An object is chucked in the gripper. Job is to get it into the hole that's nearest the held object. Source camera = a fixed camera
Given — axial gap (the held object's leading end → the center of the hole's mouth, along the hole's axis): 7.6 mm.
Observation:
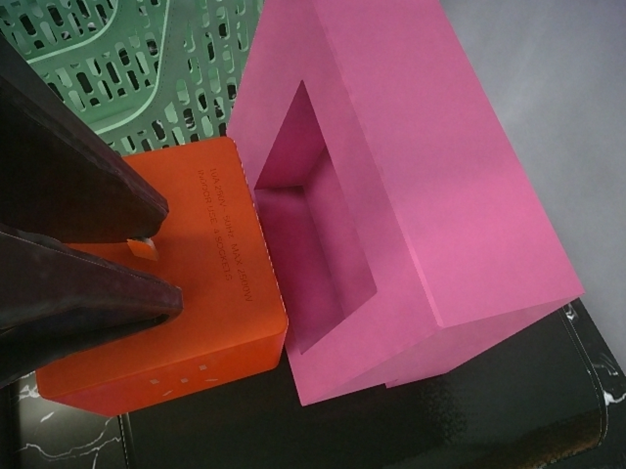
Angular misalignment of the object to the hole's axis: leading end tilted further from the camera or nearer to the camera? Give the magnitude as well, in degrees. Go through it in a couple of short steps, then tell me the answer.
Leading end at (259, 260)
20 mm back along its center line: (197, 276)
If it were straight, that would be at (197, 270)
The difference has a component of 2.8 px further from the camera
At about 0.66 px/mm, that's 2.8 / 0.66 = 4.2 mm
Its rear end leans asin(4.2 / 20) = 12° that way, so its leading end points nearer to the camera
So: 12 degrees nearer
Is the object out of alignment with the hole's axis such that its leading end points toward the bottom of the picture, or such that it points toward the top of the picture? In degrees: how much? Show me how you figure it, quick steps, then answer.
Leading end at (259, 260)
20 mm back along its center line: (197, 276)
If it were straight, that would be at (197, 270)
The difference has a component of 6.5 px toward the bottom of the picture
At about 3.25 px/mm, that's 6.5 / 3.25 = 2.0 mm
Its rear end leans asin(2.0 / 20) = 6° that way, so its leading end points toward the top of the picture
So: 6 degrees up
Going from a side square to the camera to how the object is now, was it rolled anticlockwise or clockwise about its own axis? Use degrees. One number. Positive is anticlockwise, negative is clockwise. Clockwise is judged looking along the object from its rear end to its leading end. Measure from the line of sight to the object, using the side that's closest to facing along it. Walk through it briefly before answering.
Across its leading end, its midline runs from (236, 181) to (285, 349)
Square to the camera, that would run from (237, 171) to (282, 350)
So it's rolled about 19° anticlockwise
So: +19
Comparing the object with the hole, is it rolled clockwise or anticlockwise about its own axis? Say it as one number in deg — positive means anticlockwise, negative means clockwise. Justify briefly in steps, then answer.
Across its leading end, its midline runs from (236, 181) to (285, 349)
Matched to the hole, that would run from (236, 182) to (285, 349)
So it's rolled about 1° clockwise
So: -1
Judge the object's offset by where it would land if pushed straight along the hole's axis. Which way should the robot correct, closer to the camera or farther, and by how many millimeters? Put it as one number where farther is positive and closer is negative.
-19.8 mm
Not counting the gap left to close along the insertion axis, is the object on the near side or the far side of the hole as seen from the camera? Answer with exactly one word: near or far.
far
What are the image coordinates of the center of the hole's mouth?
(301, 229)
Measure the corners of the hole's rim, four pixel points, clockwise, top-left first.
(302, 77), (378, 291), (300, 355), (253, 189)
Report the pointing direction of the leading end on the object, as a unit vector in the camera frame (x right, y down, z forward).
[0.95, -0.24, 0.20]
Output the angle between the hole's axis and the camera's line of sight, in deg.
67
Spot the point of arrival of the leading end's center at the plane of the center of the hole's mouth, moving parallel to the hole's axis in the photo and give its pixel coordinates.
(281, 257)
